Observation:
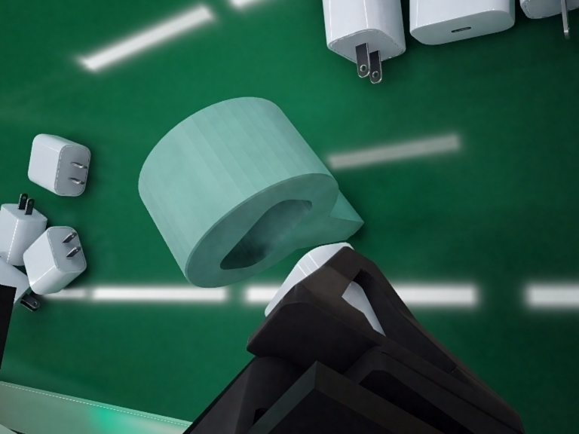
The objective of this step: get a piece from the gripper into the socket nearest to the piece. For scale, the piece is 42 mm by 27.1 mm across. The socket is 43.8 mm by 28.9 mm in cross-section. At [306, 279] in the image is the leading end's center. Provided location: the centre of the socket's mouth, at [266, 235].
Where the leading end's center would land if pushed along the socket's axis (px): [273, 230]
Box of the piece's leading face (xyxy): [263, 240, 349, 315]
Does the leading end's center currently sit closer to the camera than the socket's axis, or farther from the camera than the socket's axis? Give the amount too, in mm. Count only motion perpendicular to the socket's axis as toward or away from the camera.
0.5 mm closer
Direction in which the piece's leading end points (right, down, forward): [-0.52, -0.70, 0.48]
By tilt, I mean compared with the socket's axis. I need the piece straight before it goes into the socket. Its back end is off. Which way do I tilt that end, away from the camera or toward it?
Away from the camera.
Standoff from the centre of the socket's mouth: 24.6 mm
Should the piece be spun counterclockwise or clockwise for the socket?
Clockwise
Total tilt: 6 deg
